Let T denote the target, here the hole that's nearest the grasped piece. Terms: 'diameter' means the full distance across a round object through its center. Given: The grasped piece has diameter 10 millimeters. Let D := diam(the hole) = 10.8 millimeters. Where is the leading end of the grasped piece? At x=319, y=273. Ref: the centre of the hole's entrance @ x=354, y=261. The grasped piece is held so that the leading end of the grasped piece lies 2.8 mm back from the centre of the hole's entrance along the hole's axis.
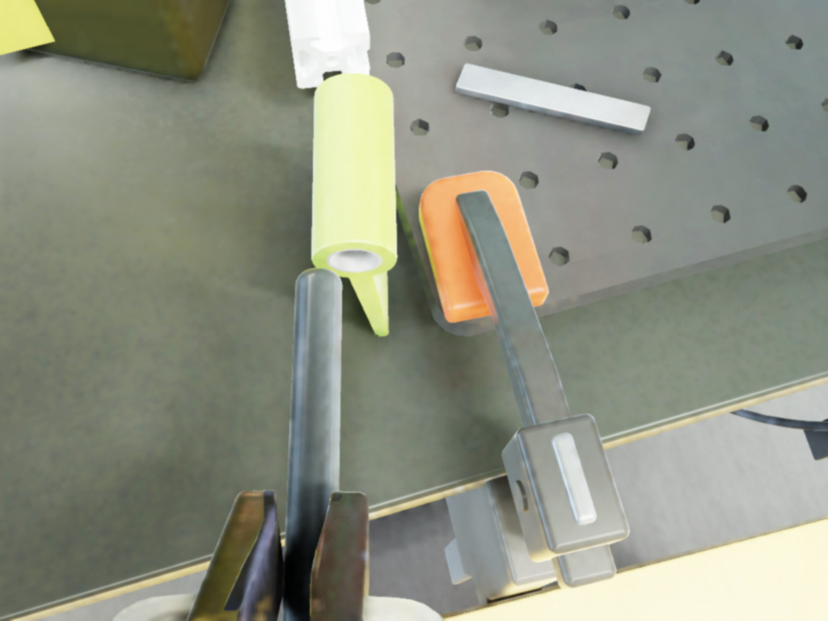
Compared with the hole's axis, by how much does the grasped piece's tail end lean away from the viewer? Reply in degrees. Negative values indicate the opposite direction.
-2

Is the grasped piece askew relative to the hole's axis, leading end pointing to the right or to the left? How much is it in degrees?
1° right
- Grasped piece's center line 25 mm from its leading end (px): x=316, y=383
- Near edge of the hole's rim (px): x=355, y=250
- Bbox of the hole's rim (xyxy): [329, 250, 379, 271]
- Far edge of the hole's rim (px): x=353, y=271
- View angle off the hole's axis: 65°
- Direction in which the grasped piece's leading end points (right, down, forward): [-0.02, -0.92, 0.39]
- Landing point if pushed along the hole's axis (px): x=319, y=261
